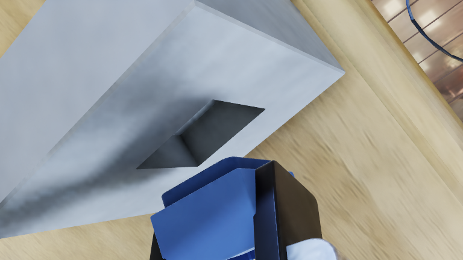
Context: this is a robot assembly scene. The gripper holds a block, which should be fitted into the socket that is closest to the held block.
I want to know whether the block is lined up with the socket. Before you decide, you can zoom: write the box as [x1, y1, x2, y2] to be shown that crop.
[100, 10, 350, 260]
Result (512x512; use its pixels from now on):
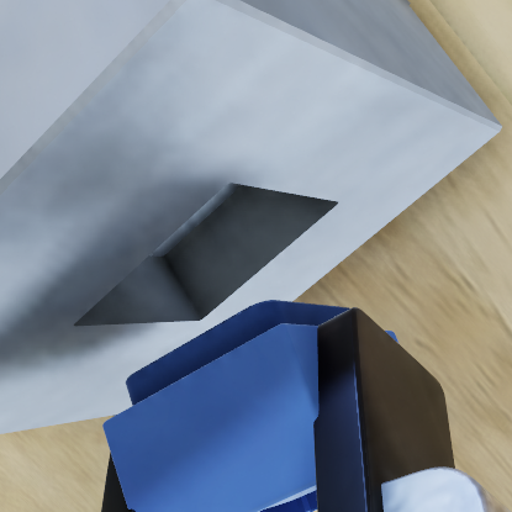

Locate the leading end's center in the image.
[242, 343]

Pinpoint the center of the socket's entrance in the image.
[213, 260]

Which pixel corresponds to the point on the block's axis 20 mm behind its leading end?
[292, 478]

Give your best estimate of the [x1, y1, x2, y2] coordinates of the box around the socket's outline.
[71, 182, 340, 326]

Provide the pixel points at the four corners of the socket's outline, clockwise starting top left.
[71, 326], [228, 182], [340, 202], [201, 320]

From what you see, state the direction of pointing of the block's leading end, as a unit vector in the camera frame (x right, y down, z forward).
[-0.35, -0.88, 0.33]

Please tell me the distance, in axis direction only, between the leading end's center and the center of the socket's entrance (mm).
14.6 mm

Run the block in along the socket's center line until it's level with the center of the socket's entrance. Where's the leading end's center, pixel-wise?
[193, 261]

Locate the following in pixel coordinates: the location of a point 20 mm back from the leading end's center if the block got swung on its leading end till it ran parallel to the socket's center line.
[315, 466]

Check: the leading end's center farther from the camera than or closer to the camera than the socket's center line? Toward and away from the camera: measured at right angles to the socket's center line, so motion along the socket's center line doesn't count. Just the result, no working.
closer

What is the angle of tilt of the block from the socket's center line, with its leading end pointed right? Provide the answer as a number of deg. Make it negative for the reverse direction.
10

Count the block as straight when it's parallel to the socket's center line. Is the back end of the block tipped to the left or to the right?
left

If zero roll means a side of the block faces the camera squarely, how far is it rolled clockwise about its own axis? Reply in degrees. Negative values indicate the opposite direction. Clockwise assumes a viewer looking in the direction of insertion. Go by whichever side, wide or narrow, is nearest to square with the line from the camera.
-31

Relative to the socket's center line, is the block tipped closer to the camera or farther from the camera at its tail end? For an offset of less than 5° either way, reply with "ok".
ok

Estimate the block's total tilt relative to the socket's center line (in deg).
10°
